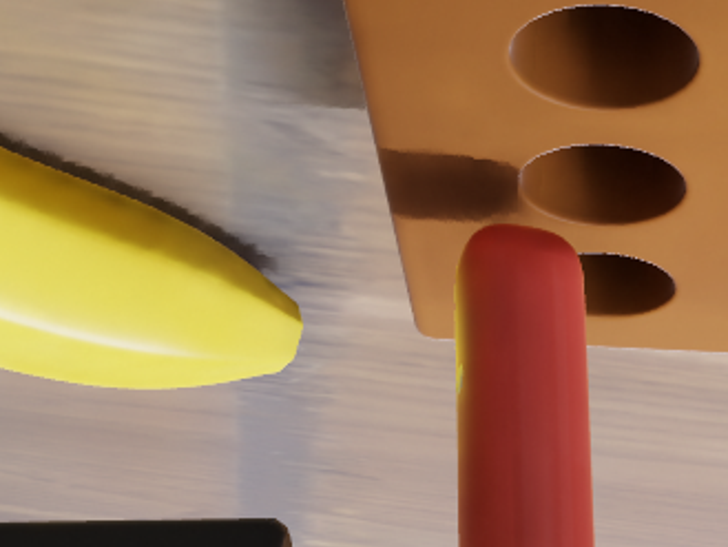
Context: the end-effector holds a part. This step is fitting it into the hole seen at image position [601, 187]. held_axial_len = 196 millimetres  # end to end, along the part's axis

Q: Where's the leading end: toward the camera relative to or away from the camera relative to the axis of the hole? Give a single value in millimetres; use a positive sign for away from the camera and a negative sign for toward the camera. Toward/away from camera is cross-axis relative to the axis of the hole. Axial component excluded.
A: 2.1

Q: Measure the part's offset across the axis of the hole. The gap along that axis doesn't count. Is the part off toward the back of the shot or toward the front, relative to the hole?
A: Toward the back
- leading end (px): (517, 236)
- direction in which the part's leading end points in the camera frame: [0.06, -0.77, 0.64]
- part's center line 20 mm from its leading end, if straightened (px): (506, 400)
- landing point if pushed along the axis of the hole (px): (520, 190)
